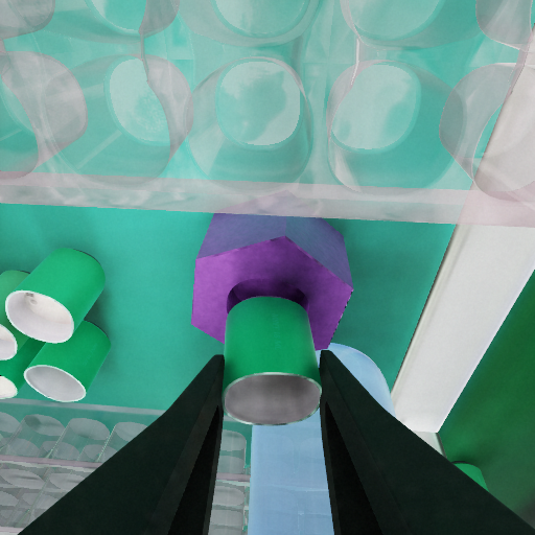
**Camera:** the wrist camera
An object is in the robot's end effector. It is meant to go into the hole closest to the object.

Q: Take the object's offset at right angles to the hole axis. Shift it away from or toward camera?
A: Toward
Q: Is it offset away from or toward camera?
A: Away
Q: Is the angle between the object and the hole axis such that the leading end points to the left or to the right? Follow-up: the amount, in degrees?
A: 7° left
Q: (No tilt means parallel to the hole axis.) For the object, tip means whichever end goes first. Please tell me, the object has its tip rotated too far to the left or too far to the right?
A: Too far to the left.
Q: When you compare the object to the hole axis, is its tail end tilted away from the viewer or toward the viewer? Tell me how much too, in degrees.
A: 0°
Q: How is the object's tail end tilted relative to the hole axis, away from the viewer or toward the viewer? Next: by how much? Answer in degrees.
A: 0°
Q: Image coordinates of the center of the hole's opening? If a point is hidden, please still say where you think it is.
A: (267, 308)
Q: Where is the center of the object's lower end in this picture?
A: (266, 316)
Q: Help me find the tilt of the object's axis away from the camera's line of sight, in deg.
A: 46
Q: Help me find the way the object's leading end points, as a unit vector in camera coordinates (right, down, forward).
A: [-0.05, -0.61, 0.79]
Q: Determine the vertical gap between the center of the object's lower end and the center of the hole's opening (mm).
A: 2.7
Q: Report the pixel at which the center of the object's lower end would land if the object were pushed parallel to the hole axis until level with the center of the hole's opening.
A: (267, 311)
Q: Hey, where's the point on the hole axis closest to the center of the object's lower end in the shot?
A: (266, 313)
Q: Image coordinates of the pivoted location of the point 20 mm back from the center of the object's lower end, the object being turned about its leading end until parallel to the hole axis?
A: (262, 359)
